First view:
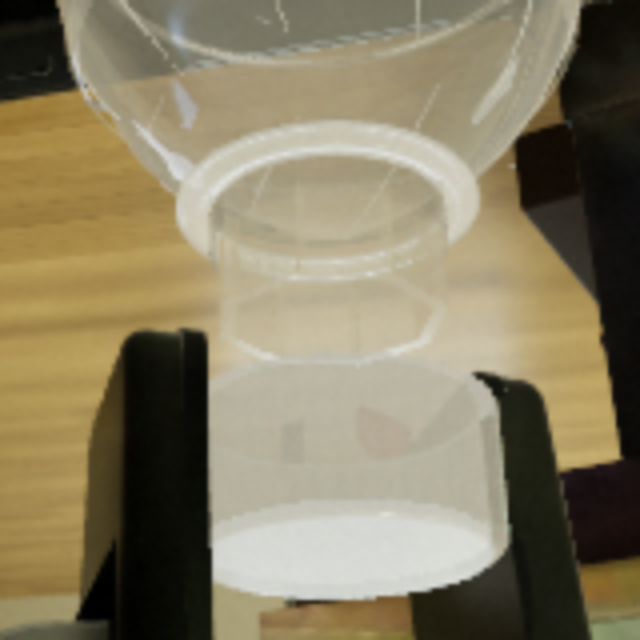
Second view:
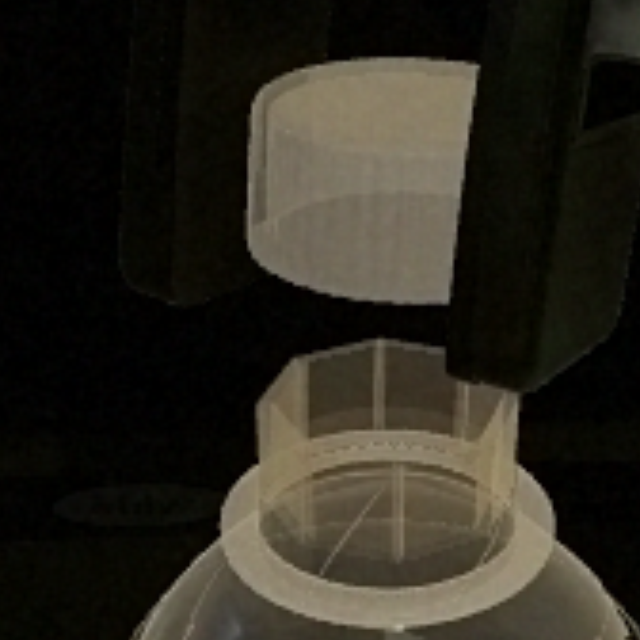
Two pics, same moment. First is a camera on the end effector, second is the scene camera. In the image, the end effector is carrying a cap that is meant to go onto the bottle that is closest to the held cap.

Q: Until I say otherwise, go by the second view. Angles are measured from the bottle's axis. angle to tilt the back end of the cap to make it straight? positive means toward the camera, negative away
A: +2°

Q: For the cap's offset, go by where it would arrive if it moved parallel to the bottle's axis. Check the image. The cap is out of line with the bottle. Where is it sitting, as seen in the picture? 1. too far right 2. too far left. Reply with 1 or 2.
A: 1

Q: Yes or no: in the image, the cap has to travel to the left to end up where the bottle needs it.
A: Yes

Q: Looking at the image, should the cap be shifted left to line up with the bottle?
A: Yes

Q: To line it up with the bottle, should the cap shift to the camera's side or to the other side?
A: the camera's side

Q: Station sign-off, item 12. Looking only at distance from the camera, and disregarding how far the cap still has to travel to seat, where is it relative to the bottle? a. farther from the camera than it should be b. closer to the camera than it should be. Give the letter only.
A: a
